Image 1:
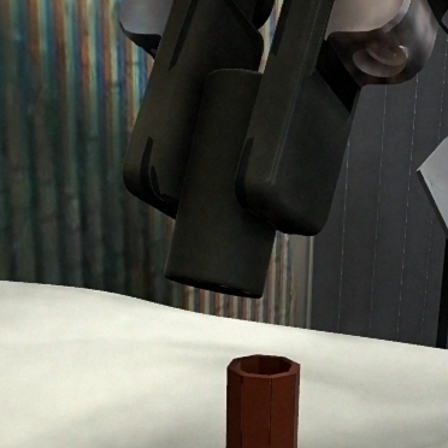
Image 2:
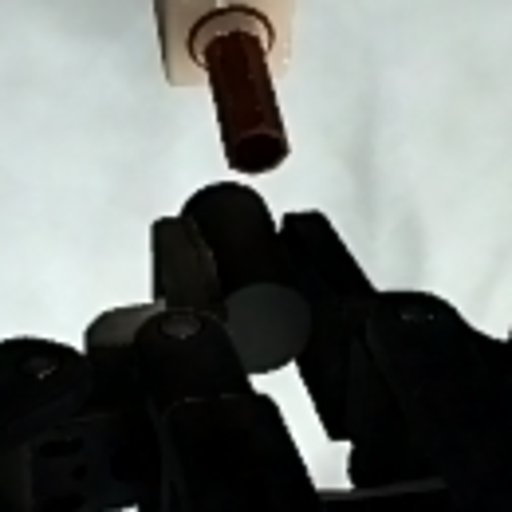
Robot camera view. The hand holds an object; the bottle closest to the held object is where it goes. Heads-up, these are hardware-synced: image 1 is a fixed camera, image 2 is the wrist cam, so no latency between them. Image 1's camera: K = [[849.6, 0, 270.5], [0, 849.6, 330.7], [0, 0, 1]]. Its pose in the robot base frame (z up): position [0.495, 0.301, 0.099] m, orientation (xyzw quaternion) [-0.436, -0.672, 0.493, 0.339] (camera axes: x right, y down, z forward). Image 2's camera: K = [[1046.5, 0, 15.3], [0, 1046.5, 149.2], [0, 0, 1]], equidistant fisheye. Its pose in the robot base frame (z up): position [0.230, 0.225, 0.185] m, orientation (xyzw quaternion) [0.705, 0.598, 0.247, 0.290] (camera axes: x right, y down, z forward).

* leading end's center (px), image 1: [212, 287]
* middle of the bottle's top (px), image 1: [264, 365]
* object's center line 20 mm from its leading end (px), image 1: [237, 171]
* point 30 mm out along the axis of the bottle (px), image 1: [268, 189]
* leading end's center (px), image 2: [223, 223]
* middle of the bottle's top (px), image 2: [257, 151]
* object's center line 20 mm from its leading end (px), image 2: [243, 280]
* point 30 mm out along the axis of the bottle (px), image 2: [286, 281]
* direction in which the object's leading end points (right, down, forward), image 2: [0.01, -0.39, 0.92]
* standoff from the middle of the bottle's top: 13.4 mm
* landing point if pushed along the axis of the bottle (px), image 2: [213, 169]
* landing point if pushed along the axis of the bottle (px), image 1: [212, 363]

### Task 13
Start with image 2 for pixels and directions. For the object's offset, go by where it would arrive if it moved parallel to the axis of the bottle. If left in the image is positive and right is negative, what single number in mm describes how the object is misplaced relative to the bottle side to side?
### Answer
+8.7 mm

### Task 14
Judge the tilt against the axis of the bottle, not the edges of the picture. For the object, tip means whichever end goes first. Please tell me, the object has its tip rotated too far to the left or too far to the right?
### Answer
Too far to the left.

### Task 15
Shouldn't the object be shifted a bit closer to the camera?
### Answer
Yes

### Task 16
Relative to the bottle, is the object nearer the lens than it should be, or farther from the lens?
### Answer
Farther

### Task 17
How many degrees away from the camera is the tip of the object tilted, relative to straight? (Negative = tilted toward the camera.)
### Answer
21.0°

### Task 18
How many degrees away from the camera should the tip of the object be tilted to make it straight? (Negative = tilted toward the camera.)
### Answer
-21.0°

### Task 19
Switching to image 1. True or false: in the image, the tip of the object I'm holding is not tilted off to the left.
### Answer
False
